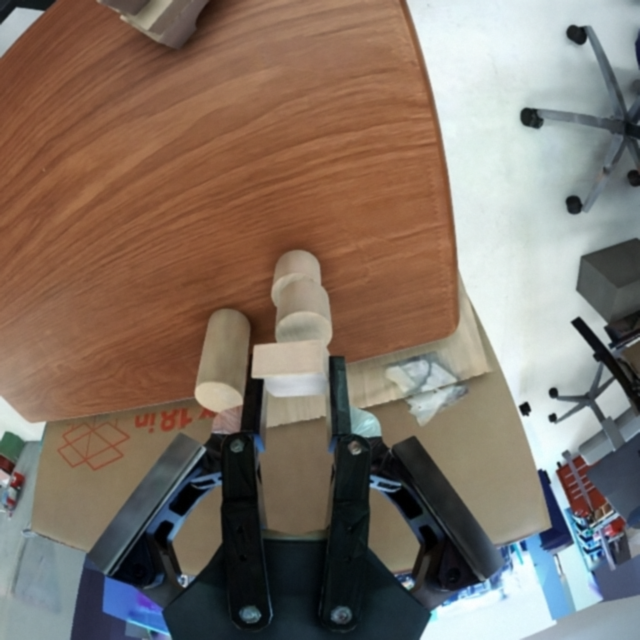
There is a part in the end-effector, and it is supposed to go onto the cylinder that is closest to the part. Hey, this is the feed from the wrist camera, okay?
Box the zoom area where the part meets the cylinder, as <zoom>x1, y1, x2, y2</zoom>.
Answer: <zoom>230, 280, 370, 420</zoom>
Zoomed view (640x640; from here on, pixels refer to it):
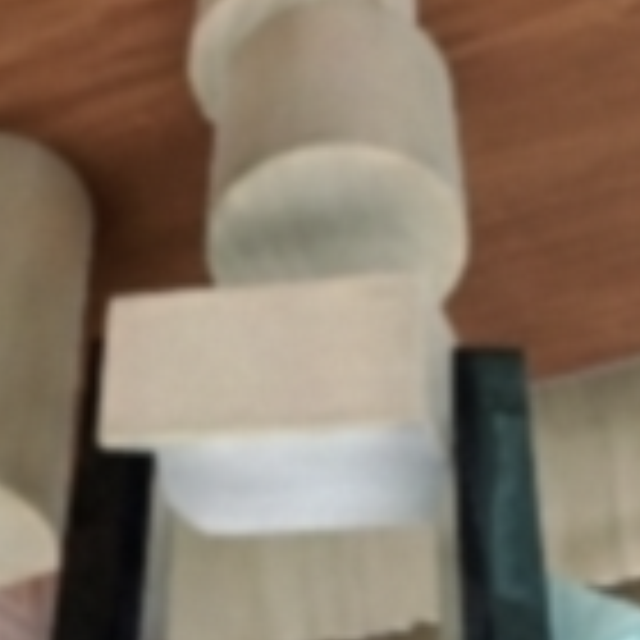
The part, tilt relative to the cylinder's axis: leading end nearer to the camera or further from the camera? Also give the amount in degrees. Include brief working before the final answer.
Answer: If it were straight, the part would be seen about 44° from end-on
It's seen about 67° from end-on
Its back end leans 67 - 44 = 23° further from the camera, so its leading end points nearer to the camera
Answer: nearer, 23°
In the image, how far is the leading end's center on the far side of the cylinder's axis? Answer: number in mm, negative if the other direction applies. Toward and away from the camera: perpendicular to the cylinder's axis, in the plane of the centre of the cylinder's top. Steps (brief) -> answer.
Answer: Leading end at [303, 344], cylinder at [337, 253]
Gap along the axis ≈ 18.3 mm
Pushed straight on, it lands at [307, 225]
Its miss has a component of 27.9 px nearer to the camera
Scale that way ≈ 7.12 px/mm
Offset = 27.9 / 7.12 = 3.9 mm
Answer: -3.9
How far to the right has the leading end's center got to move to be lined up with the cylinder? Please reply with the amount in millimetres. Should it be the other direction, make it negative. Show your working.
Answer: Leading end at [303, 344], cylinder at [337, 253]
Gap along the axis ≈ 18.3 mm
Pushed straight on, it lands at [307, 225]
Its miss has a component of 30.7 px to the left
Scale that way ≈ 9.28 px/mm
Offset = 30.7 / 9.28 = 3.3 mm
Answer: +3.3
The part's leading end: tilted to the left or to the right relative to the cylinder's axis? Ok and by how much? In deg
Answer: right, 1°
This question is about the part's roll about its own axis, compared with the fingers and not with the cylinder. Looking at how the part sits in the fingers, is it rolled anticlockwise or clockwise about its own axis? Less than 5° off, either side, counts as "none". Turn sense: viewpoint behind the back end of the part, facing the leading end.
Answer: anticlockwise
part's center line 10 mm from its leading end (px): [301, 440]
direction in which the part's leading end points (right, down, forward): [-0.01, -0.87, 0.50]
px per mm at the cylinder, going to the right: 9.2
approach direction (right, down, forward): [-0.04, -0.61, 0.79]
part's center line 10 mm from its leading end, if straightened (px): [302, 418]
